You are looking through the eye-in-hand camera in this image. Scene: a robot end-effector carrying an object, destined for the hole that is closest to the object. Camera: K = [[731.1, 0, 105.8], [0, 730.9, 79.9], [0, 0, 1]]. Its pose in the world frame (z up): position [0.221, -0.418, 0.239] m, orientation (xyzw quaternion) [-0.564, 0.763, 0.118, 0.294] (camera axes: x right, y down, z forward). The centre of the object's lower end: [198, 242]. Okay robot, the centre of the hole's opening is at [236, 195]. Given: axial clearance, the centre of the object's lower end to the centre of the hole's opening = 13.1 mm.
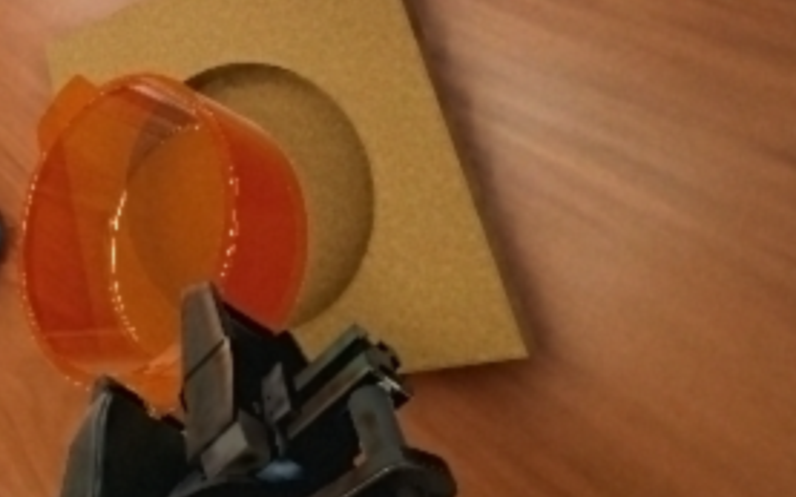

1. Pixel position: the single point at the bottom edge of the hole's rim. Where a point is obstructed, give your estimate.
[240, 336]

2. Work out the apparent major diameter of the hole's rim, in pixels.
275 px

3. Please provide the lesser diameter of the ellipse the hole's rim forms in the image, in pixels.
249 px

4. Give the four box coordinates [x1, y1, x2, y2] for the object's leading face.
[110, 116, 311, 382]

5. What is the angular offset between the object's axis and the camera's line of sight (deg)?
42 deg

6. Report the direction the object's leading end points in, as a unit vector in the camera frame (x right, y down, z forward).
[0.73, 0.29, 0.62]

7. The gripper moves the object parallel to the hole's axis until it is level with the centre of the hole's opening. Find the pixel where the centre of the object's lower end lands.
[218, 240]

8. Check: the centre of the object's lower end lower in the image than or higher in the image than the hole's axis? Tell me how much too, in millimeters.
lower, 14.6 mm

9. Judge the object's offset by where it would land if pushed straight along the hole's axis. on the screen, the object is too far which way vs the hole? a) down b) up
a

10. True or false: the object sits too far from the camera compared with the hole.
True

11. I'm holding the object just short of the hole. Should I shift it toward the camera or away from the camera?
I should shift it toward the camera.

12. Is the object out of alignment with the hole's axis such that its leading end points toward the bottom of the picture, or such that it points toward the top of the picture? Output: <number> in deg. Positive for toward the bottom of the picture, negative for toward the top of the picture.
10

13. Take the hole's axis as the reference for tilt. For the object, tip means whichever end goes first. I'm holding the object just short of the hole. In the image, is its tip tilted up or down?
Down

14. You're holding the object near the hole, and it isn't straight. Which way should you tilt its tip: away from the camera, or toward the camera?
away

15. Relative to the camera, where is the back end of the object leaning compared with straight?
Away from the camera

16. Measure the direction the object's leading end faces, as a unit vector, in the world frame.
[-0.21, -0.17, -0.96]

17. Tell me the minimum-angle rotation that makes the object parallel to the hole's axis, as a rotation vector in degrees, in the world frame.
[10, -12, 0]

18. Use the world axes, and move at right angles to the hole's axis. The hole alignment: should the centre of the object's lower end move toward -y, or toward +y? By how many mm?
-y, 10.3 mm

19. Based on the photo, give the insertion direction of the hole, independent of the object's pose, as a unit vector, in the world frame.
[0.00, 0.00, -1.00]

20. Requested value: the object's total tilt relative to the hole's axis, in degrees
16 deg
